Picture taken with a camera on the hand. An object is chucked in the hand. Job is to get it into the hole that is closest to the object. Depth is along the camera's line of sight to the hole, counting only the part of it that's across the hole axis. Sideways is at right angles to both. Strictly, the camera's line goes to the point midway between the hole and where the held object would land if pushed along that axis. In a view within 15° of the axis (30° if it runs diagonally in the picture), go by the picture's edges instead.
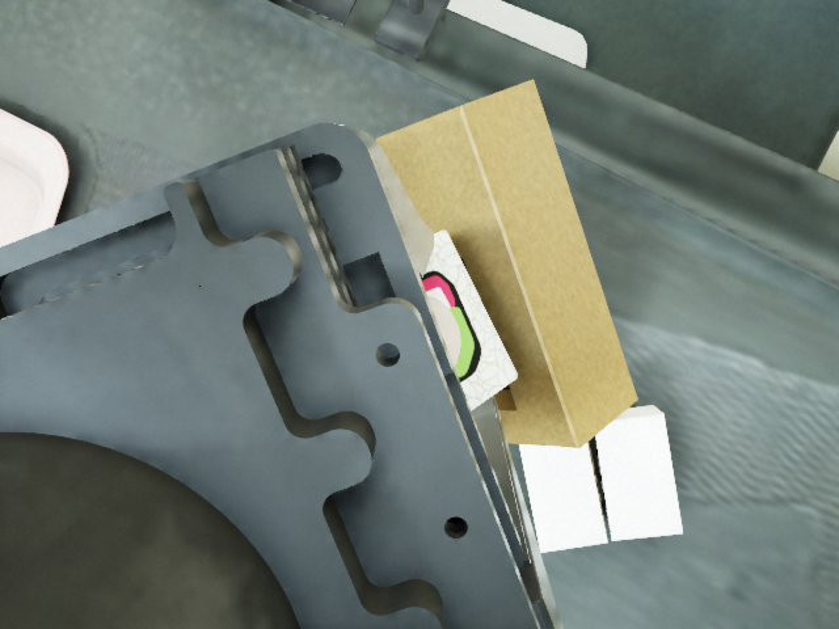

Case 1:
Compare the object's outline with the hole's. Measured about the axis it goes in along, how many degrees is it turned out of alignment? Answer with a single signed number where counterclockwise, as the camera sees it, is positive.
+10.0 degrees

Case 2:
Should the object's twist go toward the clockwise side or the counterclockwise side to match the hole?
clockwise

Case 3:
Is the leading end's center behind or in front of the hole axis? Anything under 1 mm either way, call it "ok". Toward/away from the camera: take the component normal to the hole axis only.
In front

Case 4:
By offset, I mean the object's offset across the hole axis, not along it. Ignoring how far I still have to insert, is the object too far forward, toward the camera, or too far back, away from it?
It's too far forward.

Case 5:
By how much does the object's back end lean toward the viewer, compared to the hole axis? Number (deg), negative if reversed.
1.1

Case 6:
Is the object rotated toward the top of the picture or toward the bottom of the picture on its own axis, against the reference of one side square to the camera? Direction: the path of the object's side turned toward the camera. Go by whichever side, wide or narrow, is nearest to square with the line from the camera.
Down

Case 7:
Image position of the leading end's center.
(453, 314)

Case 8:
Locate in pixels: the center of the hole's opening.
(457, 338)

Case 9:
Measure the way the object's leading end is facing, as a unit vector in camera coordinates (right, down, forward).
[0.68, -0.39, 0.62]

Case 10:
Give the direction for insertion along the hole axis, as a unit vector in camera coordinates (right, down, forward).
[0.69, -0.39, 0.60]

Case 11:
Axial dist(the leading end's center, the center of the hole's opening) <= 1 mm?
No

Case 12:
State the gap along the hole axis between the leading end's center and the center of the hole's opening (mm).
3.3 mm

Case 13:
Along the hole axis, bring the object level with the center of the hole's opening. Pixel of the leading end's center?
(463, 308)
